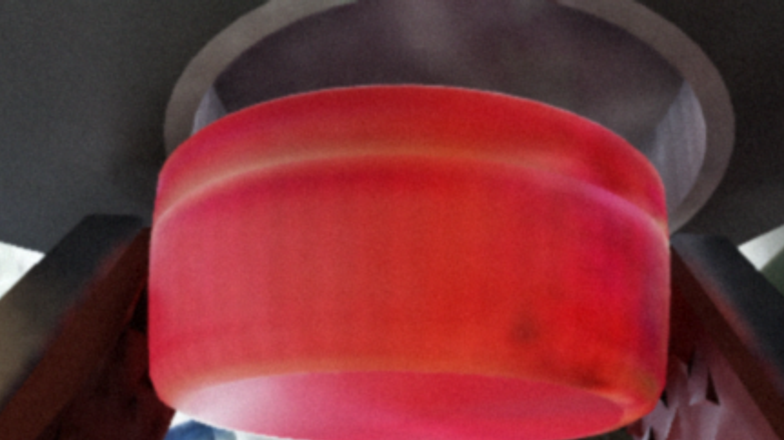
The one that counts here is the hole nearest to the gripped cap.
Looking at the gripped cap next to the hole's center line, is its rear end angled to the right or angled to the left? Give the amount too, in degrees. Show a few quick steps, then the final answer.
Leading end at (412, 216)
10 mm back along its center line: (409, 330)
If it were straight, that would be at (410, 324)
The difference has a component of 0.8 px to the left
At about 12.43 px/mm, that's 0.8 / 12.43 = 0.1 mm
Its rear end leans asin(0.1 / 10) = 1° that way, so its leading end points to the right
Answer: 1 deg left
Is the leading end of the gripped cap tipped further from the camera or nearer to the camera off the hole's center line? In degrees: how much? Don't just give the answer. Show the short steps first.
If it were straight, the gripped cap would be seen about 59° from end-on
It's seen about 67° from end-on
Its rear end leans 67 - 59 = 8° further from the camera, so its leading end points nearer to the camera
Answer: 8 deg nearer
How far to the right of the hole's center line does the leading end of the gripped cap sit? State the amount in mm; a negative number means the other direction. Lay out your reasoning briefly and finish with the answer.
Leading end at (412, 216), hole at (446, 180)
Gap along the axis ≈ 3.6 mm
Pushed straight in, it lands at (412, 180)
Its miss has a component of 33.9 px to the left
Scale that way ≈ 11.59 px/mm
Offset = 33.9 / 11.59 = 2.9 mm
Answer: -2.9
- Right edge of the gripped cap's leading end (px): (656, 219)
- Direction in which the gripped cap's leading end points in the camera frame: [0.02, -0.96, 0.27]
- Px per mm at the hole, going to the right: 11.6
